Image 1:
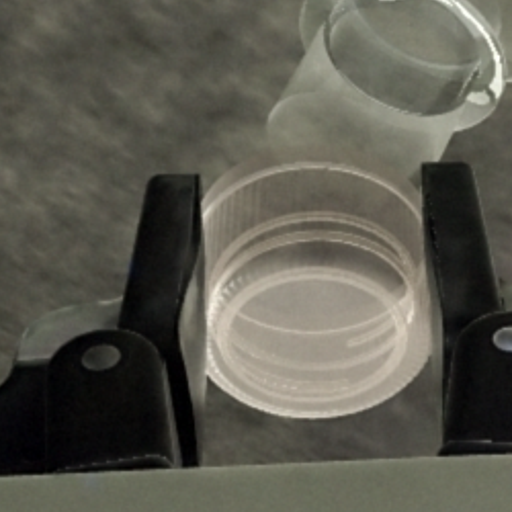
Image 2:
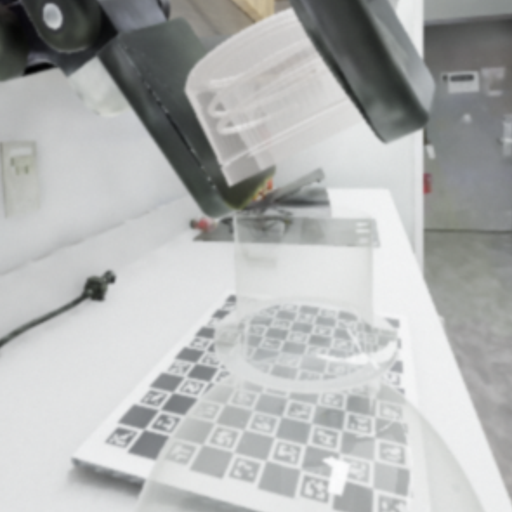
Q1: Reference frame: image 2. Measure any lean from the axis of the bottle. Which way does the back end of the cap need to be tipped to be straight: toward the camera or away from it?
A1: The back end needs to be tipped toward the camera.

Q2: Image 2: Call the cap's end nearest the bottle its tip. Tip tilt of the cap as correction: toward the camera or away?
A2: As correction, the tip should be tilted 3.2° away from the camera.

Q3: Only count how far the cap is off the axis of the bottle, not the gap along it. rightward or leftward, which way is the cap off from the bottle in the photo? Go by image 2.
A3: rightward

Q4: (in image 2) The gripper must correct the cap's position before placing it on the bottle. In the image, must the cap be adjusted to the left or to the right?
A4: To the left

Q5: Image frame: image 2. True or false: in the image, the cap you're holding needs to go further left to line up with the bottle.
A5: True

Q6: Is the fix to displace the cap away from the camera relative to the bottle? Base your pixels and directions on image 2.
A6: No

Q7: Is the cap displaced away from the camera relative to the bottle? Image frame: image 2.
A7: Yes

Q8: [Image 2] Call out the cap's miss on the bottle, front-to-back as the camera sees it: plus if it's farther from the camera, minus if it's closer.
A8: +2.9 mm

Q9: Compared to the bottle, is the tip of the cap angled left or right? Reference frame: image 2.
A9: Right.
